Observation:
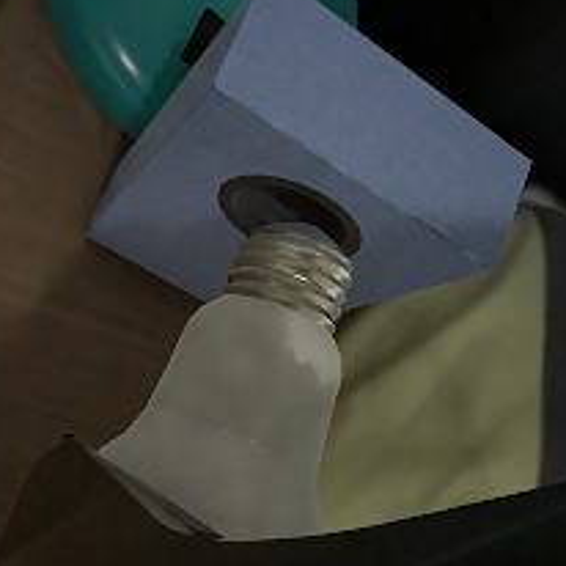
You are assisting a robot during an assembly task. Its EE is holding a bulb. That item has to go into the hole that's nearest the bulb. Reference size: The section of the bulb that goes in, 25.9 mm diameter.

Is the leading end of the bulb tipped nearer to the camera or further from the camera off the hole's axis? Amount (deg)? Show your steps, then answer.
If it were straight, the bulb would be seen about 63° from end-on
It's seen about 69° from end-on
Its back end leans 69 - 63 = 6° further from the camera, so its leading end points nearer to the camera
So: 6 degrees nearer

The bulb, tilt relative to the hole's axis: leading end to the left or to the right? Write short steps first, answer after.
Leading end at x=307, y=230
50 mm back along its center line: x=229, y=442
If it were straight, that would be at x=222, y=437
The difference has a component of 8.5 px to the right
At about 4.83 px/mm, that's 8.5 / 4.83 = 1.8 mm
Its back end leans asin(1.8 / 50) = 2° that way, so its leading end points to the left
So: left

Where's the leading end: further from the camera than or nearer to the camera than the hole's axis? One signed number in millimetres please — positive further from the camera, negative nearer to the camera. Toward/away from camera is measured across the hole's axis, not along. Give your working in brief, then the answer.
Leading end at x=307, y=230, hole at x=287, y=221
Gap along the axis ≈ 9.7 mm
Pushed straight in, it lands at x=322, y=194
Its miss has a component of 37.6 px nearer to the camera
Scale that way ≈ 2.08 px/mm
Offset = 37.6 / 2.08 = 18.1 mm
So: -18.1

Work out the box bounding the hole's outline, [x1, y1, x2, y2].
[231, 184, 346, 254]

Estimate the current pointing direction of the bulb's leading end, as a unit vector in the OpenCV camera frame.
[0.36, -0.92, 0.14]
